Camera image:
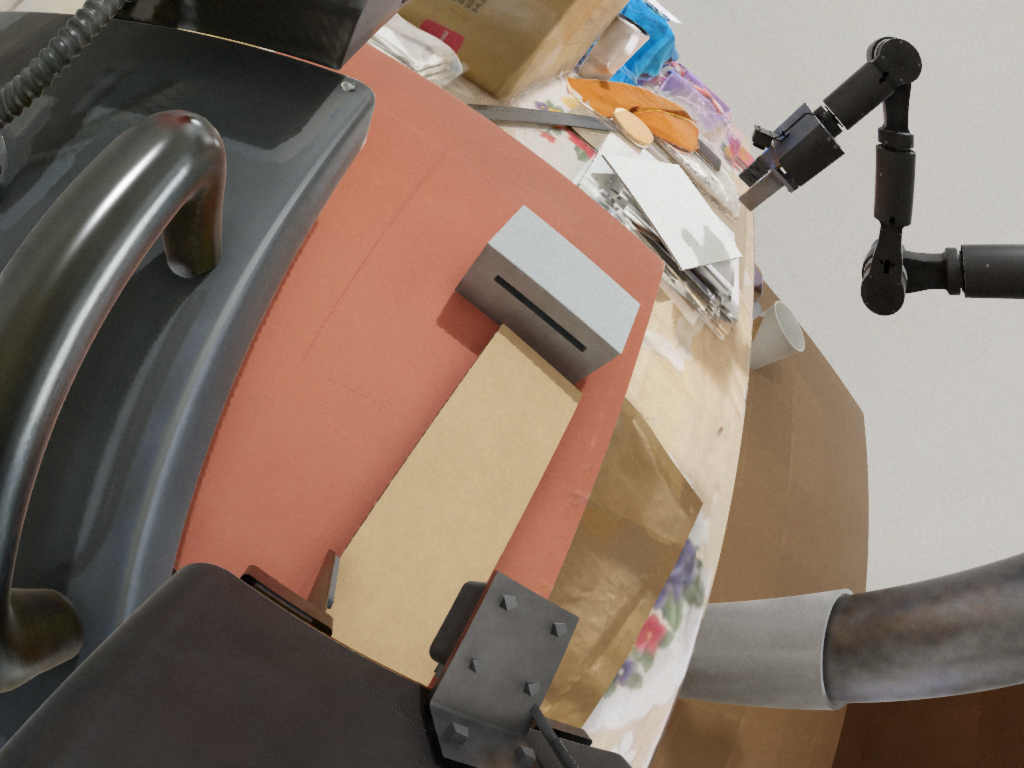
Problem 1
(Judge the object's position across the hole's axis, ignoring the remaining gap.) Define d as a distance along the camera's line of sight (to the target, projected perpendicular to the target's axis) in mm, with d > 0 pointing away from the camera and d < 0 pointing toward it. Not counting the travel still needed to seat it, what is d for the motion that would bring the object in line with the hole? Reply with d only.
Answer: -20.3

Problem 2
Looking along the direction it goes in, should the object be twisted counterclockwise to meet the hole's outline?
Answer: Yes.

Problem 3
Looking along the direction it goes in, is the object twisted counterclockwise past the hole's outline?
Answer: No.

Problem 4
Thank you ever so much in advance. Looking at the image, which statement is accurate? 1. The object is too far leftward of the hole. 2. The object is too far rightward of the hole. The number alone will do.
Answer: 2

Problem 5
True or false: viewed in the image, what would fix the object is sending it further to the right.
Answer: False

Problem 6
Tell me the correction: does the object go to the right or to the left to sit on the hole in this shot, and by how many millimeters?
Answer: To the left, 13.9 millimeters
